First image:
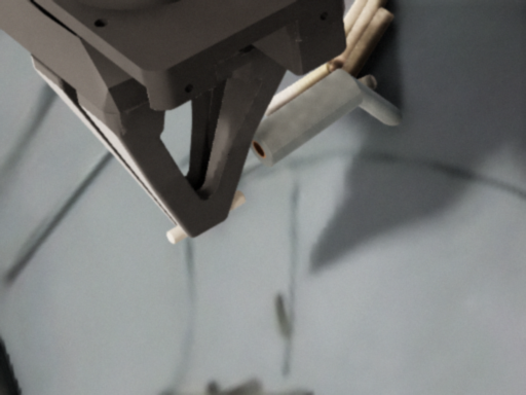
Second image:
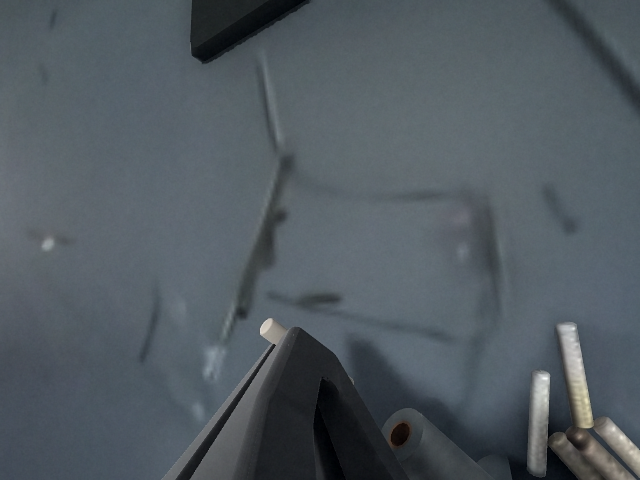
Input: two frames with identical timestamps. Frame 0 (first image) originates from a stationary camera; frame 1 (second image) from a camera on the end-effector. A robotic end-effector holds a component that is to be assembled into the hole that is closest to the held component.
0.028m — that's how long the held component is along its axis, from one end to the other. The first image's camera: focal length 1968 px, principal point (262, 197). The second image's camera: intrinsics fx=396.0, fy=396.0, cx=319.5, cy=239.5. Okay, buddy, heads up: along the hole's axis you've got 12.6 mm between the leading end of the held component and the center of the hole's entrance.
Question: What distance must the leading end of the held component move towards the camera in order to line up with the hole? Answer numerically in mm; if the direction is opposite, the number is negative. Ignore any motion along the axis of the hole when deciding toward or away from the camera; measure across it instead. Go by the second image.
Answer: 9.5
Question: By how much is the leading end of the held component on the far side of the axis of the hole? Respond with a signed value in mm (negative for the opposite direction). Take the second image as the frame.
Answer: 9.5
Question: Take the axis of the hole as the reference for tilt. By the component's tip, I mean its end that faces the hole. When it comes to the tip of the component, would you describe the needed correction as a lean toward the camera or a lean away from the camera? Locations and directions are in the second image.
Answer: Toward
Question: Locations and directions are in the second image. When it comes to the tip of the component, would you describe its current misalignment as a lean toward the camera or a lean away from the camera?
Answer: Away
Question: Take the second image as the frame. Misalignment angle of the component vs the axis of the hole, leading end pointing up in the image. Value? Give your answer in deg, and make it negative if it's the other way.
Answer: 3
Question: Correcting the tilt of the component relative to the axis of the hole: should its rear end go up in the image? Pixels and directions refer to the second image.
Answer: Yes
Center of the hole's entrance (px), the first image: (258, 149)
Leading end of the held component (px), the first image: (242, 195)
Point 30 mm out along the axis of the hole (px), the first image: (184, 201)
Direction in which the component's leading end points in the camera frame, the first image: [0.80, -0.47, 0.37]
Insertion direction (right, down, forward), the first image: [0.78, -0.55, 0.30]
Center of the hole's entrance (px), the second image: (400, 434)
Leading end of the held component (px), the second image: (348, 387)
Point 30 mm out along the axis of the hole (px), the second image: (310, 357)
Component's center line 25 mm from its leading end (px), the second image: (275, 332)
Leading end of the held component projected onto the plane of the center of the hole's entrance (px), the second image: (381, 416)
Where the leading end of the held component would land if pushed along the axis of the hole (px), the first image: (273, 174)
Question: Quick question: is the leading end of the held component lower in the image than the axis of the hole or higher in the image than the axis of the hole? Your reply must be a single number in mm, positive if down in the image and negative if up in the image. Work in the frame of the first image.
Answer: 9.1
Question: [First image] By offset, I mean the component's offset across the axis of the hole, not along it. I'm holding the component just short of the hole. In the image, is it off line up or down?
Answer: down
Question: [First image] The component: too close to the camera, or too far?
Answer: Too far
